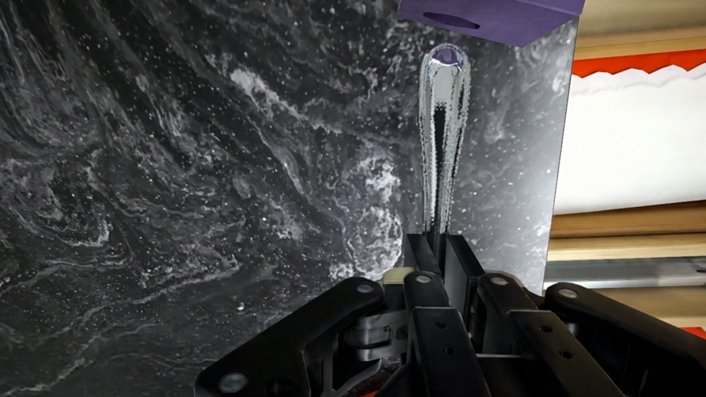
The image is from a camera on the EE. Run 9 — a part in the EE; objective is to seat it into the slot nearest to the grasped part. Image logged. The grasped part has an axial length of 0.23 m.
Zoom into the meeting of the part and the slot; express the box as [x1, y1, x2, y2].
[280, 0, 590, 310]
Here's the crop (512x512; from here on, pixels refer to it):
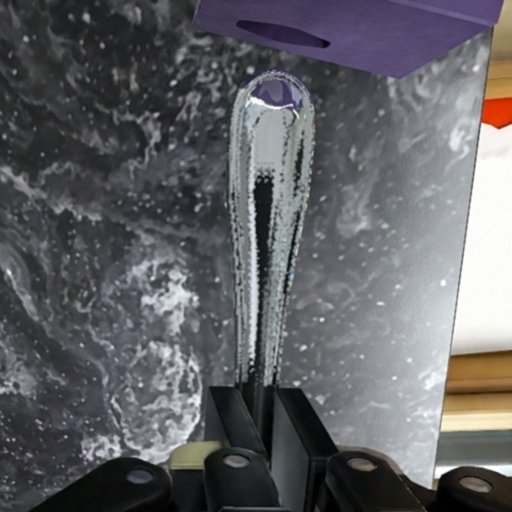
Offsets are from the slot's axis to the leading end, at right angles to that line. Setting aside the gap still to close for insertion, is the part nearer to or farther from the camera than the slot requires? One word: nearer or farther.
nearer
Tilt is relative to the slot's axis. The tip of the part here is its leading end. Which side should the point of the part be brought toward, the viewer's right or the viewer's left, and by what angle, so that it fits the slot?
The viewer's right, 12°
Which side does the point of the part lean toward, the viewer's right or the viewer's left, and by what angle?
The viewer's left, 12°
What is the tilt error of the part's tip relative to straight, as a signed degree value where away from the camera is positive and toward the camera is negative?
-3°
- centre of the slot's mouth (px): [283, 34]
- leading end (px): [274, 68]
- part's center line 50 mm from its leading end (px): [263, 285]
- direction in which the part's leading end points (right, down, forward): [0.02, -0.99, -0.13]
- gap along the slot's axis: 8.4 mm
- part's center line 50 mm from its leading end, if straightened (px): [221, 280]
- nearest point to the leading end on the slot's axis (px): [273, 70]
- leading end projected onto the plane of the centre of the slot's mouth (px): [283, 31]
